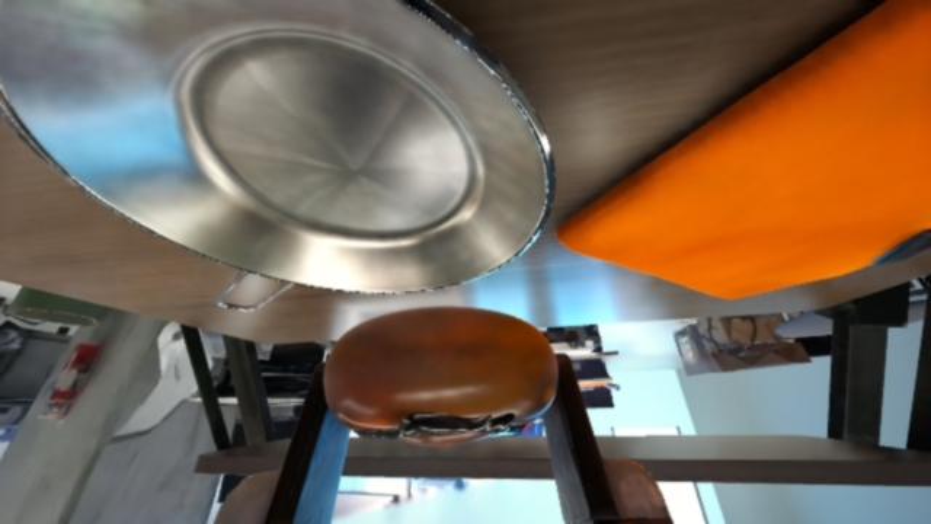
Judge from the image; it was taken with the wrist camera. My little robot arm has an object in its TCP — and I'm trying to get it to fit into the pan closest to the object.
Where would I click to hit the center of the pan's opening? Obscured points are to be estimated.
(344, 222)
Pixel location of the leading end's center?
(444, 337)
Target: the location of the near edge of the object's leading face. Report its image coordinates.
(466, 301)
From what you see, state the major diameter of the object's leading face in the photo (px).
178
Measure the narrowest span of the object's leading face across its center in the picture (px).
57
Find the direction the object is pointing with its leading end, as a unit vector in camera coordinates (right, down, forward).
[-0.04, -0.85, 0.53]
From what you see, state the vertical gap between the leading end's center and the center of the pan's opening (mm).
35.7
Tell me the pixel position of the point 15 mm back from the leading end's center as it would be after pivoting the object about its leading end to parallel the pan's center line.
(443, 387)
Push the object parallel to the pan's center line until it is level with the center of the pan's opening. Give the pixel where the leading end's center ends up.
(445, 241)
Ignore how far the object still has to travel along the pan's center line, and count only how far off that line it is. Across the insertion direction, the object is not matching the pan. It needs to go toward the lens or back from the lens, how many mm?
Toward the lens, 4.4 mm.
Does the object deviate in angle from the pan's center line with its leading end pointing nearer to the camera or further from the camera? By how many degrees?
5° further
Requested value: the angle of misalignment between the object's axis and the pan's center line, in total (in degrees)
5
